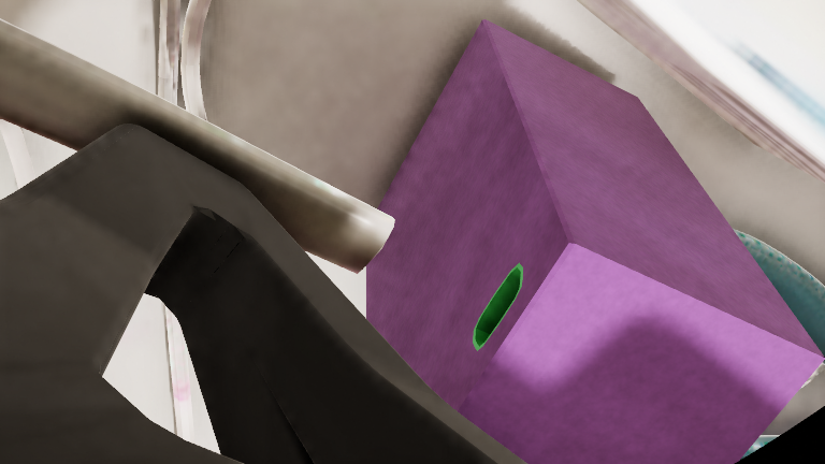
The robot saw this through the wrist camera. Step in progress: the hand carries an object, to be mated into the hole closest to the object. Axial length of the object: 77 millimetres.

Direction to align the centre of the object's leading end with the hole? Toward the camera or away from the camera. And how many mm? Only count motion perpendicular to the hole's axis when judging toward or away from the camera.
Away, 0.7 mm

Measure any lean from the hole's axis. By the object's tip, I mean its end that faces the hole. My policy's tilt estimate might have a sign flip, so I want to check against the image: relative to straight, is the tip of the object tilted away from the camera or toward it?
The tip is tilted away from the camera.

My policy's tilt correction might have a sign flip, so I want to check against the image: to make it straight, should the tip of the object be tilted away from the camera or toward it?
The tip should be tilted toward the camera.
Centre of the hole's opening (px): (497, 307)
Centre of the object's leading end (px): (381, 248)
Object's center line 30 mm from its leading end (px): (118, 132)
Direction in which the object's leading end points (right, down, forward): [0.82, 0.38, 0.43]
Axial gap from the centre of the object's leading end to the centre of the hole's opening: 15.3 mm
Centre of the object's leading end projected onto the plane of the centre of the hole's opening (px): (502, 300)
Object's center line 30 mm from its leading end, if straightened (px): (115, 133)
